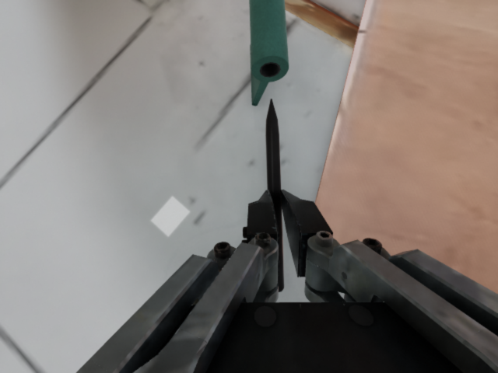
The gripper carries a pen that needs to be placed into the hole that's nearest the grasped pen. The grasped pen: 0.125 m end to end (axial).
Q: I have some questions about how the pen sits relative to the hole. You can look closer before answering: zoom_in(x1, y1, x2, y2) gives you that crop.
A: zoom_in(210, 40, 330, 160)
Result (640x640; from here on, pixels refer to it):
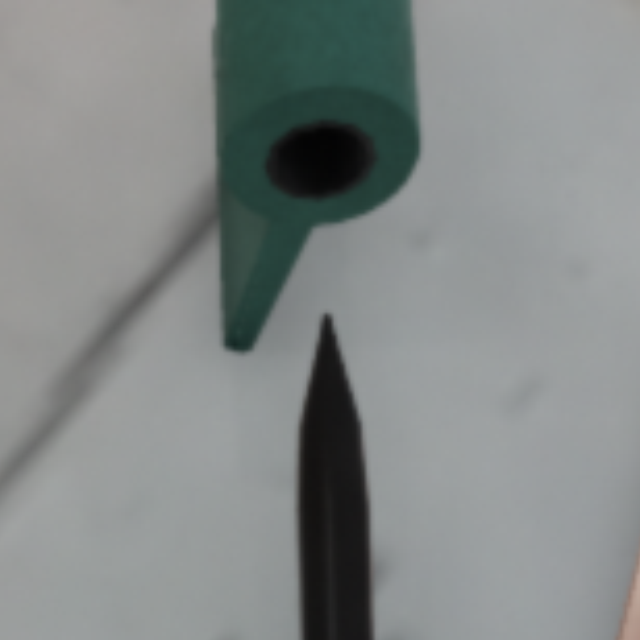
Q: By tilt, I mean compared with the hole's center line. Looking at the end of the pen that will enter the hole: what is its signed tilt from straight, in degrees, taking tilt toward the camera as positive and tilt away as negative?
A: 9°
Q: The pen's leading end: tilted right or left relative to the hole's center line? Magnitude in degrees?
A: 1° right
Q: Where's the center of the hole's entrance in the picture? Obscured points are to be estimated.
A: (320, 162)
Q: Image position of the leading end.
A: (326, 315)
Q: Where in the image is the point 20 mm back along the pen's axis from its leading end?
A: (331, 476)
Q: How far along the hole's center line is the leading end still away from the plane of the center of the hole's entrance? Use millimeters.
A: 22.6 mm
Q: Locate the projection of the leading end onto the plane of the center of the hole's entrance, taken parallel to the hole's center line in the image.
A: (318, 152)
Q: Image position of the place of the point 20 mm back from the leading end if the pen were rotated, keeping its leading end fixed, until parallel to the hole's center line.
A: (334, 467)
